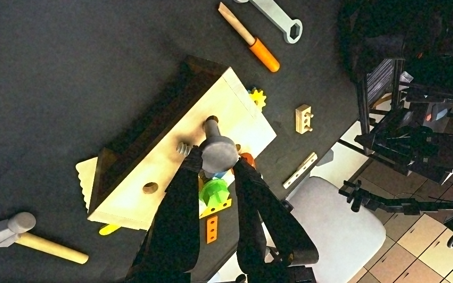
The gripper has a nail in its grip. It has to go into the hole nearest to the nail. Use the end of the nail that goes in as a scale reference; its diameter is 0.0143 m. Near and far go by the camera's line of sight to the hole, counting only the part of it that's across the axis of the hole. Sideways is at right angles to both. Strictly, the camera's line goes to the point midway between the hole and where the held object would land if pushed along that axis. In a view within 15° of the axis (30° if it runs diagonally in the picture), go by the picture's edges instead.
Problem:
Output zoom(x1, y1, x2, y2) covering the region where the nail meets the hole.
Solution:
zoom(170, 100, 270, 200)
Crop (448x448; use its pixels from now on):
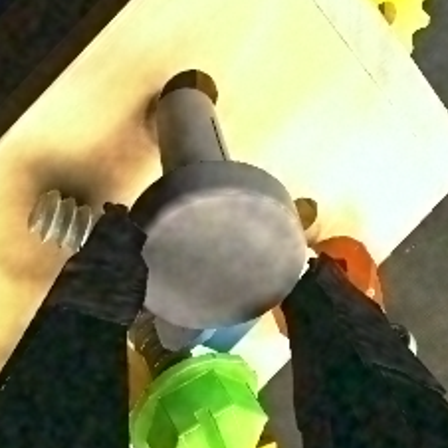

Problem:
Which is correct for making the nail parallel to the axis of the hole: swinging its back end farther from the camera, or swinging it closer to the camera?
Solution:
Farther

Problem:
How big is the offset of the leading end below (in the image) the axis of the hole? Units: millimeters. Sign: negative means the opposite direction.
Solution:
3.0

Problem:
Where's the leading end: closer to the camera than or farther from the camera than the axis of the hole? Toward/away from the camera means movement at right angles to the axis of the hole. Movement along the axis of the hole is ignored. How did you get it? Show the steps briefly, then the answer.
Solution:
Leading end at [185, 114], hole at [188, 99]
Gap along the axis ≈ 6.1 mm
Pushed straight in, it lands at [174, 104]
Its miss has a component of 7.0 px closer to the camera
Scale that way ≈ 3.51 px/mm
Offset = 7.0 / 3.51 = 2.0 mm
=> Closer

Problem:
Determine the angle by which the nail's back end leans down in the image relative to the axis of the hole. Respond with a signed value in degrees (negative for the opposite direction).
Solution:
16

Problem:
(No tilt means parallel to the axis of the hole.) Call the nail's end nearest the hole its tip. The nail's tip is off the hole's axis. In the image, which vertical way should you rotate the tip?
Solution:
Down
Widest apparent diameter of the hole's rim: 64 px
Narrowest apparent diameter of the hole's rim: 54 px
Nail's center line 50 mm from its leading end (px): [215, 249]
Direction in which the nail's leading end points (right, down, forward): [-0.18, -0.56, 0.81]
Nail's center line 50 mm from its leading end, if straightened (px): [295, 221]
